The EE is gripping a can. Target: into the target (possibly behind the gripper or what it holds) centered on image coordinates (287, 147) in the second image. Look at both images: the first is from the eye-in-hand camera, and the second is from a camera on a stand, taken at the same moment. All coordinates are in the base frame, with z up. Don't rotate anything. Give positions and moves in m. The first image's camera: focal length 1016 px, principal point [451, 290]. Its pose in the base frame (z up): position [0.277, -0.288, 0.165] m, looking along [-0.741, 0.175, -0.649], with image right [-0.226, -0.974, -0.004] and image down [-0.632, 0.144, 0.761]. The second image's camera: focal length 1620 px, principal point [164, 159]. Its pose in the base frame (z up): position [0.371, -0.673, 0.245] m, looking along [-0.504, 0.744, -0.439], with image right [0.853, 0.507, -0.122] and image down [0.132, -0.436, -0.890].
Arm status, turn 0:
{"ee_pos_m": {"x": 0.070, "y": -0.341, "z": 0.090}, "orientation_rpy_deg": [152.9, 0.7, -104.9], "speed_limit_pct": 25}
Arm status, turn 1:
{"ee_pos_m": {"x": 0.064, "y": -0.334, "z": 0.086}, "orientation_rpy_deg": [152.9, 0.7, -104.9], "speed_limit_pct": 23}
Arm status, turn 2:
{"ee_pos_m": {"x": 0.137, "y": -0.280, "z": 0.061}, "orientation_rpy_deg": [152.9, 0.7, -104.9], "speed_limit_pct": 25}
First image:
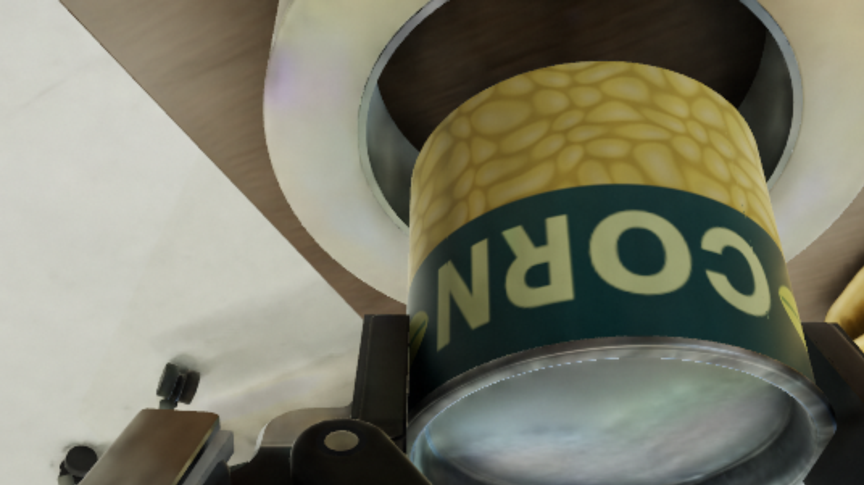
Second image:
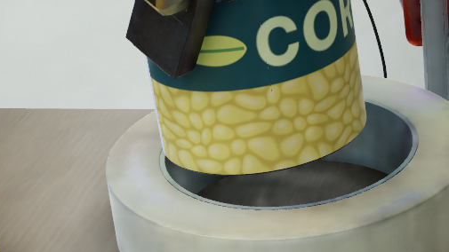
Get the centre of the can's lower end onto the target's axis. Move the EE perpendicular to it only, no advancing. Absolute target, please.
{"x": 0.145, "y": -0.280, "z": 0.061}
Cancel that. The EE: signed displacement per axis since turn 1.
{"x": 0.073, "y": 0.054, "z": -0.025}
